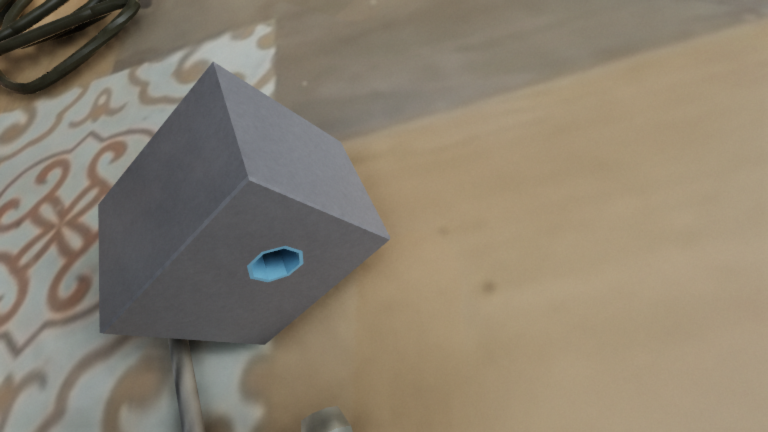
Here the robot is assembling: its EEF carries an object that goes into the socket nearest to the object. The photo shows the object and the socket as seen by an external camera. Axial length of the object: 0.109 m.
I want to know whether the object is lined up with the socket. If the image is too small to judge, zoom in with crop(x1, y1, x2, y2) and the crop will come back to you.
crop(130, 152, 410, 432)
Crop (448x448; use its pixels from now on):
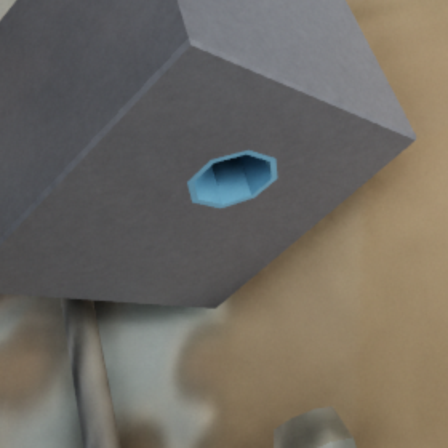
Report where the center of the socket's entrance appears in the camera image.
(234, 180)
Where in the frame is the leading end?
(303, 420)
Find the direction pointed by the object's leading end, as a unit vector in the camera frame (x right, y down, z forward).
[-0.38, -0.76, 0.53]
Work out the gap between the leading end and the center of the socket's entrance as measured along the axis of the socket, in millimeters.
30.9 mm
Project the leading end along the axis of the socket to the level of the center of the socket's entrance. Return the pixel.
(241, 216)
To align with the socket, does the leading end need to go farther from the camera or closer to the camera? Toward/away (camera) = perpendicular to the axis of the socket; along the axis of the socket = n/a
Closer
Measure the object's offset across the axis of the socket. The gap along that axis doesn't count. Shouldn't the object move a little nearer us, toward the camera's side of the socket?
Yes
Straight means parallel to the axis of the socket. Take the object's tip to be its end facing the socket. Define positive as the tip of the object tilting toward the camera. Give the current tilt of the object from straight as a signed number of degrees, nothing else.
3
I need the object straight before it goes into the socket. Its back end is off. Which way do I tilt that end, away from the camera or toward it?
Toward the camera.
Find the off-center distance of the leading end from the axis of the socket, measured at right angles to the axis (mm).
9.8 mm
